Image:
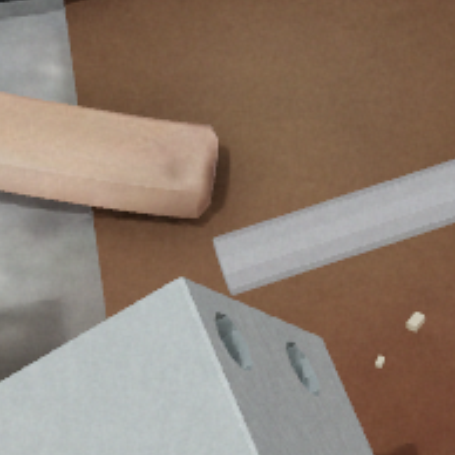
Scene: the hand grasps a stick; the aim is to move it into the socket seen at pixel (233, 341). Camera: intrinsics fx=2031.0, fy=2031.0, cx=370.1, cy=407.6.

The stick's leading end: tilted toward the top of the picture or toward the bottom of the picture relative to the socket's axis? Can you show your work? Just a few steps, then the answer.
Leading end at (221, 267)
20 mm back along its center line: (380, 215)
If it were straight, that would be at (363, 184)
The difference has a component of 34.6 px toward the bottom of the picture
At about 8.5 px/mm, that's 34.6 / 8.5 = 4.1 mm
Its tail end leans asin(4.1 / 20) = 12° that way, so its leading end points toward the top of the picture
So: Up

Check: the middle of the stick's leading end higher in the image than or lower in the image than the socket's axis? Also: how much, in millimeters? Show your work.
Leading end at (221, 267), socket at (233, 341)
Gap along the axis ≈ 1.3 mm
Pushed straight in, it lands at (212, 272)
Its miss has a component of 70.5 px toward the top of the picture
Scale that way ≈ 8.49 px/mm
Offset = 70.5 / 8.49 = 8.3 mm
So: Higher, 8.3 mm

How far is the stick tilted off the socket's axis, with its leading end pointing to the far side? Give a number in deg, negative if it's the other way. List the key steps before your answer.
If it were straight, the stick would be seen about 73° from end-on
It's seen about 88° from end-on
Its tail end leans 88 - 73 = 15° to the far side, so its leading end points to the near side
So: -15

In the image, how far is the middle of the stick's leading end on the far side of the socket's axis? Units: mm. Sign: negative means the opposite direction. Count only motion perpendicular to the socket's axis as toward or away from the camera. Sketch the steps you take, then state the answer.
Leading end at (221, 267), socket at (233, 341)
Gap along the axis ≈ 1.3 mm
Pushed straight in, it lands at (212, 272)
Its miss has a component of 16.6 px to the far side
Scale that way ≈ 2.55 px/mm
Offset = 16.6 / 2.55 = 6.5 mm
So: +6.5
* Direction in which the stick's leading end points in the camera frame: [-0.95, 0.31, -0.02]
